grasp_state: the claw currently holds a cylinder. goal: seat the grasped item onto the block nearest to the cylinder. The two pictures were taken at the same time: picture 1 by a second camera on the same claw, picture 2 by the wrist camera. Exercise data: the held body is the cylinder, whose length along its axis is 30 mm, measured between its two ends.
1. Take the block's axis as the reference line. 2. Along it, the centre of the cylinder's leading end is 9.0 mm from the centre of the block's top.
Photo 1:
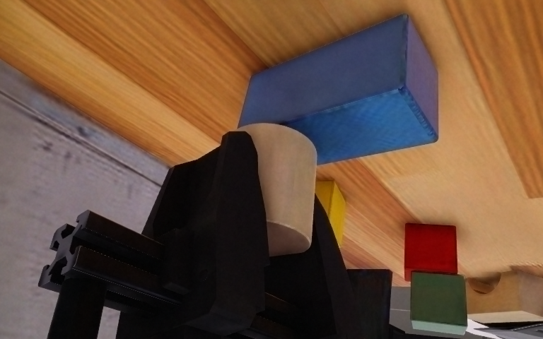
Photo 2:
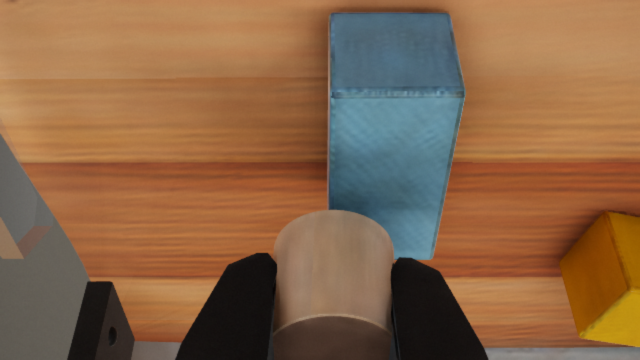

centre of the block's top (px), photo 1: (329, 140)
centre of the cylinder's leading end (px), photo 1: (270, 151)
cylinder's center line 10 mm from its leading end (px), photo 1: (266, 178)
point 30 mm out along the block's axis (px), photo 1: (317, 226)
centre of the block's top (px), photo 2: (388, 189)
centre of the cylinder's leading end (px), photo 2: (333, 250)
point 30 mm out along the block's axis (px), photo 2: (397, 296)
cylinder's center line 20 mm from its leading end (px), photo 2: (332, 317)
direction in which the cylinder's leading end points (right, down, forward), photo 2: [0.02, -0.68, 0.74]
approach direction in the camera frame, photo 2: [0.00, -0.75, 0.67]
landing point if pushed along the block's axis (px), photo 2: (333, 221)
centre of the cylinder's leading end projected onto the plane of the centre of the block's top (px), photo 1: (275, 127)
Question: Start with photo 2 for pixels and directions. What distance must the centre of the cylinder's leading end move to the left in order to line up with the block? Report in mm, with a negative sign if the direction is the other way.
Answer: -13.8
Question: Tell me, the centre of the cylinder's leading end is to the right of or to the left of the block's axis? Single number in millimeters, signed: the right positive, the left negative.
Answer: -13.8
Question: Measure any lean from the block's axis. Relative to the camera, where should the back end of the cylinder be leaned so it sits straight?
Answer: Away from the camera
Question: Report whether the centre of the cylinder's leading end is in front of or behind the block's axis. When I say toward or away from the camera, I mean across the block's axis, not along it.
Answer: behind
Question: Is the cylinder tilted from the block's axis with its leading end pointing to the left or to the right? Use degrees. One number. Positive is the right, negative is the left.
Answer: 0.9
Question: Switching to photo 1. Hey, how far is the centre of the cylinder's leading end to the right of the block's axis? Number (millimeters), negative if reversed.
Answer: -17.8
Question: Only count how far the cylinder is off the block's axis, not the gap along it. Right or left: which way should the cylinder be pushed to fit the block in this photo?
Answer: It should be pushed to the right.
